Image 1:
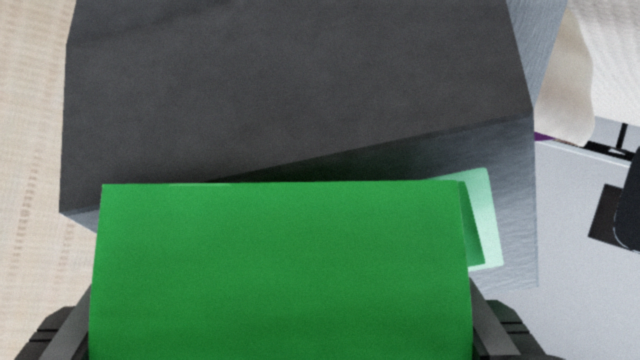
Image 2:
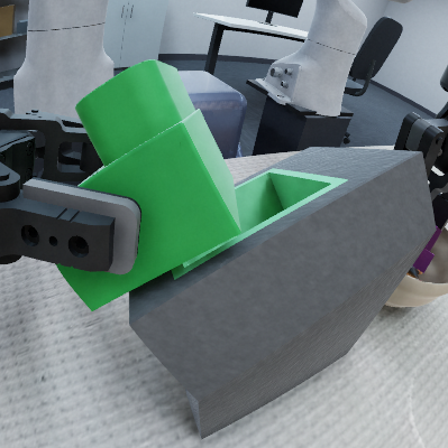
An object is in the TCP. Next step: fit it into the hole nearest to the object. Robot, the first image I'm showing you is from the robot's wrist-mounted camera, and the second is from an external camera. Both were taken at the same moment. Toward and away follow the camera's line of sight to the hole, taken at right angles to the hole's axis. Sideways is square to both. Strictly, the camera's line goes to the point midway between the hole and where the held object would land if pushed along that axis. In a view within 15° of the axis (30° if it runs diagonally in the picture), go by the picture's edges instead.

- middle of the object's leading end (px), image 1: [283, 248]
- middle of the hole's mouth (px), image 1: [349, 252]
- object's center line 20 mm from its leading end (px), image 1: [283, 341]
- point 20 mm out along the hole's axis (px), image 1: [359, 330]
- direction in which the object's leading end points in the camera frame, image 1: [-0.03, -0.89, 0.45]
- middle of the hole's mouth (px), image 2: [236, 207]
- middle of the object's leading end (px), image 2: [168, 233]
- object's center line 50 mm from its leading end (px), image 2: [105, 124]
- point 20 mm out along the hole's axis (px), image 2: [218, 167]
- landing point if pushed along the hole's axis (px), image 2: [176, 247]
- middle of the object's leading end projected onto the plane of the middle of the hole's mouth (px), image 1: [280, 217]

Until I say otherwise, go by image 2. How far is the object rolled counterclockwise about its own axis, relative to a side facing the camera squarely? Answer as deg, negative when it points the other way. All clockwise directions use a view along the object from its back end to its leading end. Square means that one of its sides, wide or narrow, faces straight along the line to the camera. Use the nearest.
-21

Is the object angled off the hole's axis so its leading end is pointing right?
yes

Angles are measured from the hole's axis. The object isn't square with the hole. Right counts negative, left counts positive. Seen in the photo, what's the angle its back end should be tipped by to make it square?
-4°

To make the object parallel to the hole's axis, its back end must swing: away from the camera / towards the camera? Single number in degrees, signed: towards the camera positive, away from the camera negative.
-4

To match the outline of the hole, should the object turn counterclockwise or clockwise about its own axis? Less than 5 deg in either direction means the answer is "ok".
counterclockwise

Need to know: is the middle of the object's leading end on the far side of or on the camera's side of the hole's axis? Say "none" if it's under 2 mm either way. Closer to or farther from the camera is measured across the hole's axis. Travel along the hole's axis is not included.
camera's side

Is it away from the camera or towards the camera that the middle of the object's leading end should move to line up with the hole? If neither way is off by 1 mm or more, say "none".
away
